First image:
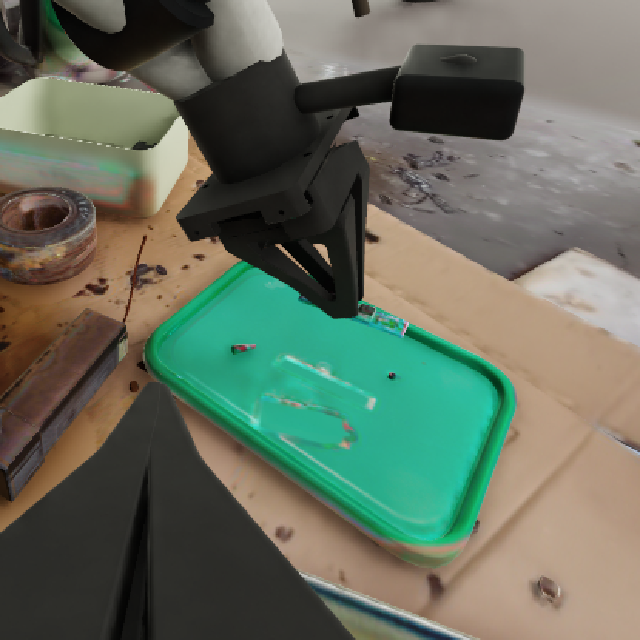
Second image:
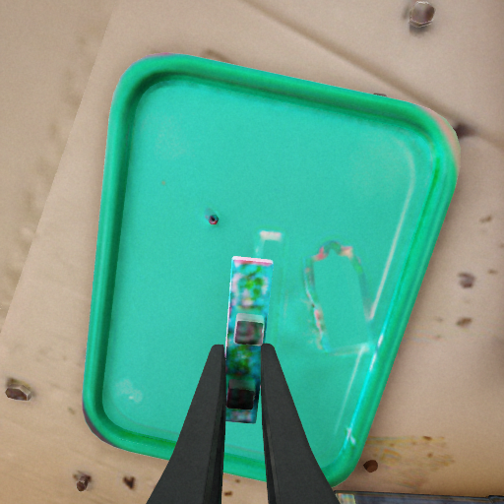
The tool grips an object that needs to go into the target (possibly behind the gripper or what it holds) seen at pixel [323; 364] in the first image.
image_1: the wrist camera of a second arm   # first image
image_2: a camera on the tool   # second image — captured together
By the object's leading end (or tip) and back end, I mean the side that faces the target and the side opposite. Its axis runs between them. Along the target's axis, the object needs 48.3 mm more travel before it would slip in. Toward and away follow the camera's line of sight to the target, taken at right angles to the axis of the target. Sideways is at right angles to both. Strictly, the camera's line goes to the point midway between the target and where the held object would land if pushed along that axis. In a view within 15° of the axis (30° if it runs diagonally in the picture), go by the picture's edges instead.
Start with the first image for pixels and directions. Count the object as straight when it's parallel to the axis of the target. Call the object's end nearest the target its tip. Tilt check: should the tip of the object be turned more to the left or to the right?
left
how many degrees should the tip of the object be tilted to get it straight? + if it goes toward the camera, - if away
+4°
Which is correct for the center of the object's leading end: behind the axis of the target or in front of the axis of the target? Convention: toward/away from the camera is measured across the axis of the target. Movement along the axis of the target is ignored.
In front
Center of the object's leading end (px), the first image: (350, 312)
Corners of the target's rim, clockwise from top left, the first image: (142, 350), (257, 254), (512, 379), (442, 559)
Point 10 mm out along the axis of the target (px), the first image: (327, 352)
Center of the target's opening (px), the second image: (247, 304)
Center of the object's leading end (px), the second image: (245, 345)
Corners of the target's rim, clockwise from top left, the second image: (130, 60), (459, 131), (337, 489), (89, 433)
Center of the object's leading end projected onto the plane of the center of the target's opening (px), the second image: (253, 291)
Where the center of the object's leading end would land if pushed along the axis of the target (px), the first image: (333, 371)
